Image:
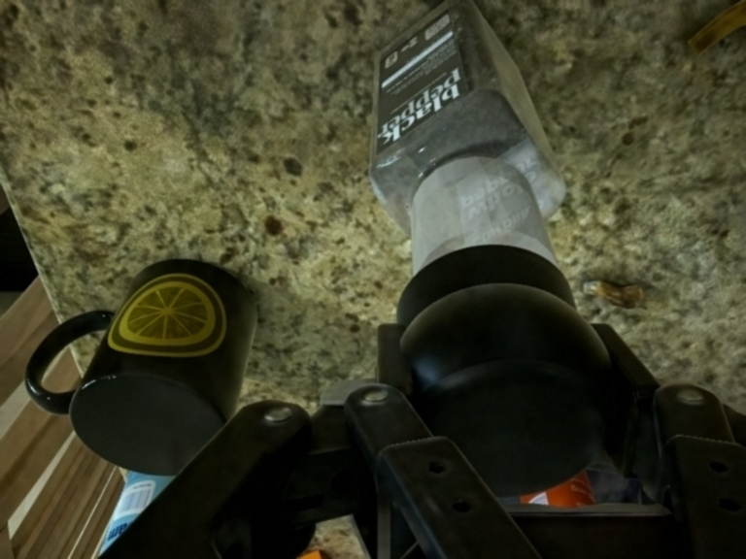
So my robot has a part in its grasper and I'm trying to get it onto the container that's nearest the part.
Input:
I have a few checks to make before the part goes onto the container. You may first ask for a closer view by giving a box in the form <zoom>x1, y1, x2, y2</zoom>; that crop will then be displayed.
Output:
<zoom>360, 160, 710, 510</zoom>
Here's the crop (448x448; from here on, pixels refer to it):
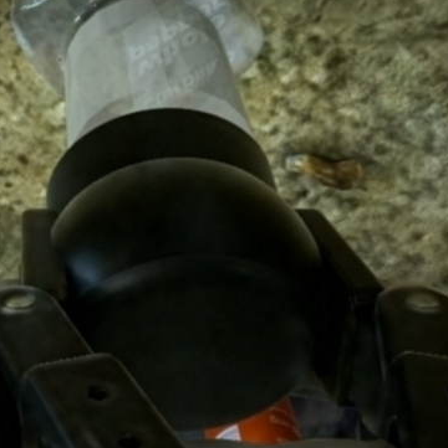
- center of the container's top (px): (161, 164)
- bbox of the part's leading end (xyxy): [45, 106, 272, 277]
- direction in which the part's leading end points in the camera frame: [0.01, -0.61, 0.79]
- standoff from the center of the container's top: 13.5 mm
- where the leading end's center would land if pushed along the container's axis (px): (151, 159)
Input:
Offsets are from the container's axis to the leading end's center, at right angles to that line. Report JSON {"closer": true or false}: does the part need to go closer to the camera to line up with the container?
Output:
{"closer": false}
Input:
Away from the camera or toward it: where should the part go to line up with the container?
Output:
Away from it
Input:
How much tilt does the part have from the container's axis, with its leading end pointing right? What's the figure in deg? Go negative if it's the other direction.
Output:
-1.0
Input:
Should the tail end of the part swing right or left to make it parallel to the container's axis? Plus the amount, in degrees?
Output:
left, 1.0°
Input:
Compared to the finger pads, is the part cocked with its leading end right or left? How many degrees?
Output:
right, 0.1°
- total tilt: 1.0°
